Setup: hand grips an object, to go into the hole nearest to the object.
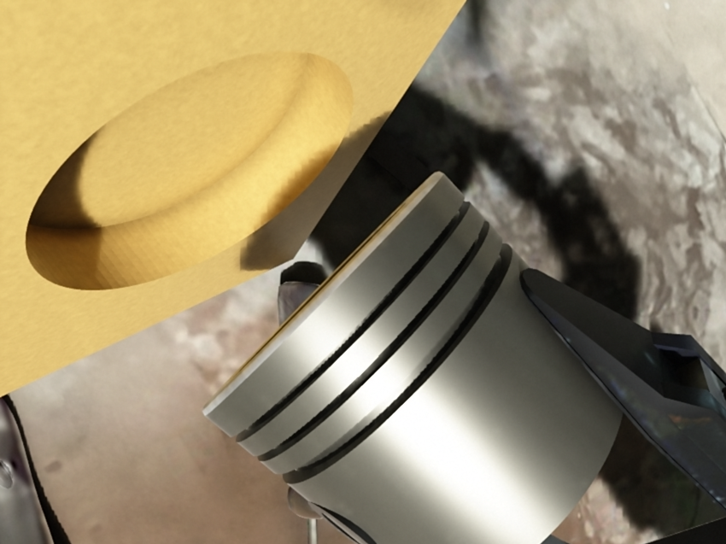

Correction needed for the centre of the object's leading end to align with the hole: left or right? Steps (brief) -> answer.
Leading end at (322, 285), hole at (215, 186)
Gap along the axis ≈ 25.9 mm
Pushed straight in, it lands at (238, 176)
Its miss has a component of 25.5 px right
Scale that way ≈ 5.44 px/mm
Offset = 25.5 / 5.44 = 4.7 mm
Answer: Left

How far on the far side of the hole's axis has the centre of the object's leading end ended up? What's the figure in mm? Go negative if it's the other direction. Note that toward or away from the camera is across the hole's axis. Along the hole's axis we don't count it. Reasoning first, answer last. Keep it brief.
Leading end at (322, 285), hole at (215, 186)
Gap along the axis ≈ 25.9 mm
Pushed straight in, it lands at (238, 176)
Its miss has a component of 4.0 px farther from the camera
Scale that way ≈ 2.43 px/mm
Offset = 4.0 / 2.43 = 1.6 mm
Answer: 1.6

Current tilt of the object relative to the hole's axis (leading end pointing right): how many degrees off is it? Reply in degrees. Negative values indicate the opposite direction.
-10

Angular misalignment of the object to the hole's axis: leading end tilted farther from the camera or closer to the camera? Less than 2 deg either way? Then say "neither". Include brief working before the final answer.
If it were straight, the object would be seen about 79° from end-on
It's seen about 91° from end-on
Its tail end leans 91 - 79 = 12° farther from the camera, so its leading end points closer to the camera
Answer: Closer

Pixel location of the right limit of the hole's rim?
(353, 96)

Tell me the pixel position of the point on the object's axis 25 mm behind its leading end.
(415, 374)

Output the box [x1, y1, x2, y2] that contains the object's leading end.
[199, 168, 439, 410]

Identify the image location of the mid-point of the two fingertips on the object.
(396, 358)

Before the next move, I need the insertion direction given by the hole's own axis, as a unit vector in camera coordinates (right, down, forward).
[-0.60, -0.80, -0.01]

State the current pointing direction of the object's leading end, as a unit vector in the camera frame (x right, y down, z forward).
[-0.69, -0.69, -0.22]

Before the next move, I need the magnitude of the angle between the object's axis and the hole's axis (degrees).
15
